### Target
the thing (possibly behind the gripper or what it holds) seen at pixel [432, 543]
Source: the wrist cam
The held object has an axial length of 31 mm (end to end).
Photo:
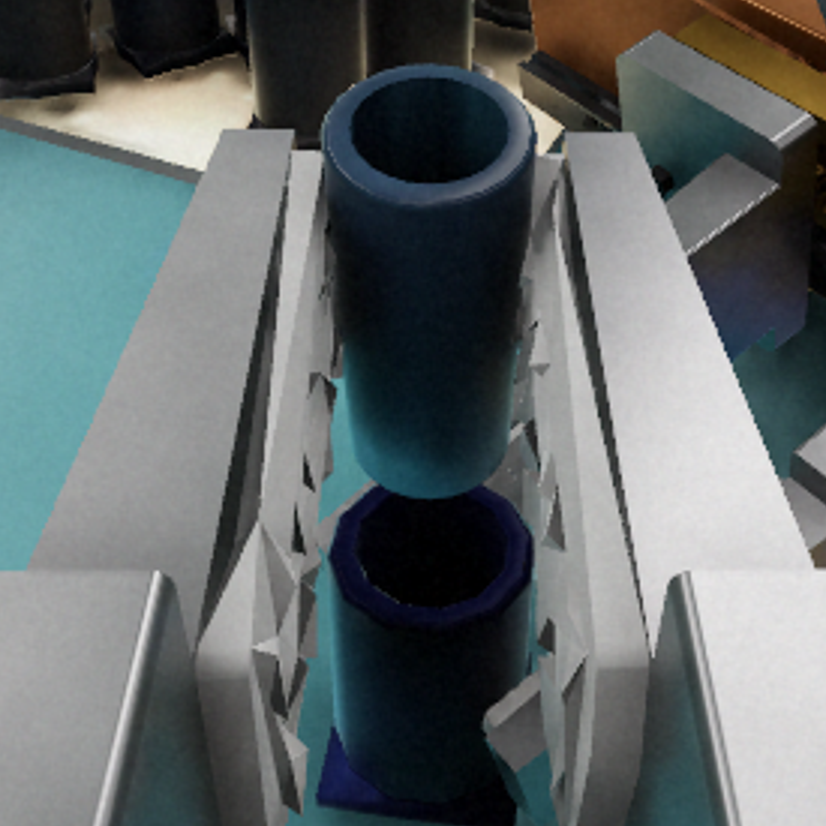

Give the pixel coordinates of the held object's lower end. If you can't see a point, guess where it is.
(429, 433)

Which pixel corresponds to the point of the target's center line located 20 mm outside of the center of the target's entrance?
(435, 382)

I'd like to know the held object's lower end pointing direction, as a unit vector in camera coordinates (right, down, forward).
[-0.03, 0.61, 0.79]

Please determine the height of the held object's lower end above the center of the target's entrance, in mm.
18.3

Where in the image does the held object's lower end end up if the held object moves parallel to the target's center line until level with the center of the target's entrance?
(427, 579)

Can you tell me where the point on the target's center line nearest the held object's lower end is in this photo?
(434, 397)

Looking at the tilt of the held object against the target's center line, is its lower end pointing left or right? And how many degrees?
0°

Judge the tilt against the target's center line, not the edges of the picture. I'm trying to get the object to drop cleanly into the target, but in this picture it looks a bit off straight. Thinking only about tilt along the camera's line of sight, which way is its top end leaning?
Toward the camera

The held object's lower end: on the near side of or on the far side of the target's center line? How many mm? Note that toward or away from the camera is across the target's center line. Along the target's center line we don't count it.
4.1 mm to the near side

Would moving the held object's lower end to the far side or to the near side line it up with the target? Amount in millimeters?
4.1 mm to the far side
